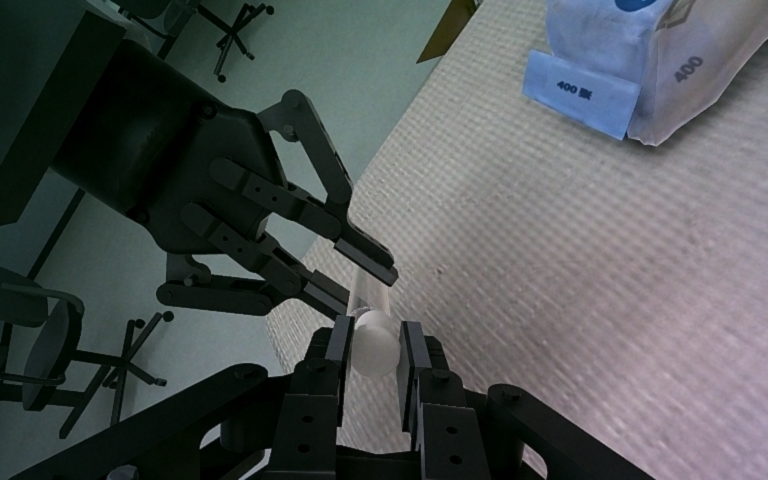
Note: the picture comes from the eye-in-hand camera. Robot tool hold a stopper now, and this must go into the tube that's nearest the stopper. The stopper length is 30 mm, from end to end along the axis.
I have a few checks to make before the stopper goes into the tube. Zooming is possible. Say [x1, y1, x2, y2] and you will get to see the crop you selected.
[320, 290, 430, 400]
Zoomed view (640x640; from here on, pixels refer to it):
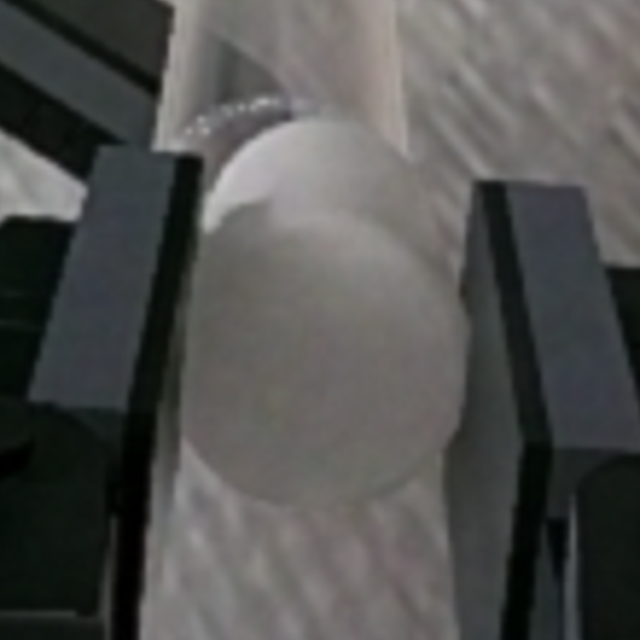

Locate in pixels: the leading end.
(318, 224)

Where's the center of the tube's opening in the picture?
(278, 228)

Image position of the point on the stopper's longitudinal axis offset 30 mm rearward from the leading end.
(318, 368)

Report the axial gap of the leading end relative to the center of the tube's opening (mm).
1.2 mm

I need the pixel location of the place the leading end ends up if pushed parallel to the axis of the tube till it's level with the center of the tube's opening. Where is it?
(318, 217)

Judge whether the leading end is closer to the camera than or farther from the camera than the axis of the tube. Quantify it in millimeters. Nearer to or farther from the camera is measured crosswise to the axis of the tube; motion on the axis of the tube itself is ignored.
closer, 0.9 mm

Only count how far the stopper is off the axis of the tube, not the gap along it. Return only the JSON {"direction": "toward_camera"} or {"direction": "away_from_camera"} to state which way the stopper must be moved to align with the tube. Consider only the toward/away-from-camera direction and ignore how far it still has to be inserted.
{"direction": "away_from_camera"}

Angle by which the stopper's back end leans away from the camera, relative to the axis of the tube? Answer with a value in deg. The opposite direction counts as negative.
-5

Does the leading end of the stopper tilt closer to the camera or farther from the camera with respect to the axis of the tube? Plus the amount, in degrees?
farther, 5°

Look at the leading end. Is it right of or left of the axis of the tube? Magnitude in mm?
right, 2.9 mm

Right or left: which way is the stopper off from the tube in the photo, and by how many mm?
Right, 2.9 mm
